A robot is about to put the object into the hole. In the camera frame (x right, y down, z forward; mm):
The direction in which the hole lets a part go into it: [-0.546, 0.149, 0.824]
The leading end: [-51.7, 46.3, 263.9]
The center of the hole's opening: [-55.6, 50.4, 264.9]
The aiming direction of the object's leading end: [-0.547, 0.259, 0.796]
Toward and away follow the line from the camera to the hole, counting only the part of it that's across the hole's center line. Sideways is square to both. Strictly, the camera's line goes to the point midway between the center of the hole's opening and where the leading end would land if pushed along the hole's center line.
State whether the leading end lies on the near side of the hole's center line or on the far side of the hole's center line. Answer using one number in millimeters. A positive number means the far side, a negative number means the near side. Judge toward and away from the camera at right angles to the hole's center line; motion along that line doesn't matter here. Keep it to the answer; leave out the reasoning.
2

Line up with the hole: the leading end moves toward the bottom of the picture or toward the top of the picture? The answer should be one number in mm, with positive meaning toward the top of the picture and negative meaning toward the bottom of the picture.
-4

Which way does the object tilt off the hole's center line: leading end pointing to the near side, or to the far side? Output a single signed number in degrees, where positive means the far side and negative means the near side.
0

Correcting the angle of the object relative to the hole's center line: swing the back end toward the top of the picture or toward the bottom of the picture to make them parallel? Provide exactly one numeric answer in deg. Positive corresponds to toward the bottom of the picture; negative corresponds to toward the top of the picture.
7
